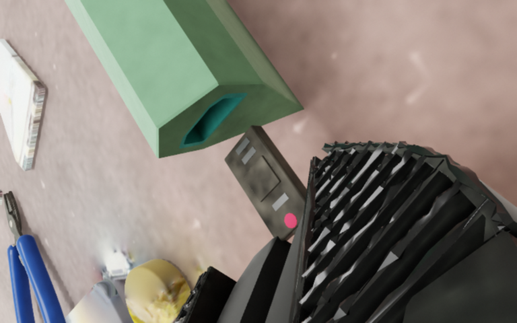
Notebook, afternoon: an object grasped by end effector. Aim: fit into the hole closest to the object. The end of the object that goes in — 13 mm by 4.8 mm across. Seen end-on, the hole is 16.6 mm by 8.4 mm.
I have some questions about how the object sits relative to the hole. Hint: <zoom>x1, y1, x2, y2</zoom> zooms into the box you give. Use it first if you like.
<zoom>120, 80, 350, 310</zoom>
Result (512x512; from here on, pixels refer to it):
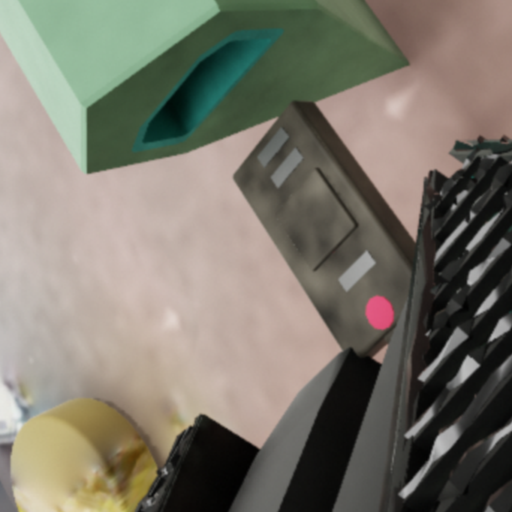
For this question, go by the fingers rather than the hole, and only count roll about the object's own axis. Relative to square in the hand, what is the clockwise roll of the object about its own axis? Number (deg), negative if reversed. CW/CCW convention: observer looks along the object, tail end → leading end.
+2
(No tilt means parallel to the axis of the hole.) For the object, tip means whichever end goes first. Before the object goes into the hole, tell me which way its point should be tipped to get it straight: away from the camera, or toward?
Toward
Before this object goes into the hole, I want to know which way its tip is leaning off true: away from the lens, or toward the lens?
Away from the lens
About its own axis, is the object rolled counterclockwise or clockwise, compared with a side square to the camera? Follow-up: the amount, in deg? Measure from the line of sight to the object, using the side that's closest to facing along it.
34° counterclockwise
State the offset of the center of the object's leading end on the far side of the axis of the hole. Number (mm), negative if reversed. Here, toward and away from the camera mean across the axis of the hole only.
+11.4
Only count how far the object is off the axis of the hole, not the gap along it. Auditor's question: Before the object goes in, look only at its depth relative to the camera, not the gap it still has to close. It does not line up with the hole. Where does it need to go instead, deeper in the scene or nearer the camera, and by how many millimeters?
Nearer the camera, 11.4 mm
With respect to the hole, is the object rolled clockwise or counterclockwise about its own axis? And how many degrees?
2° clockwise
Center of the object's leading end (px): [270, 138]
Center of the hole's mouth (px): [200, 93]
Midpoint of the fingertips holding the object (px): [407, 350]
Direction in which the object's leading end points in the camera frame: [-0.52, -0.76, 0.39]
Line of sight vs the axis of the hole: 68°
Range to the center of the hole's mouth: 8.7 cm
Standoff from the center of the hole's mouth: 4.7 mm
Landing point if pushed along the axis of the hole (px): [249, 105]
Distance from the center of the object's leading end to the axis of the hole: 12.0 mm
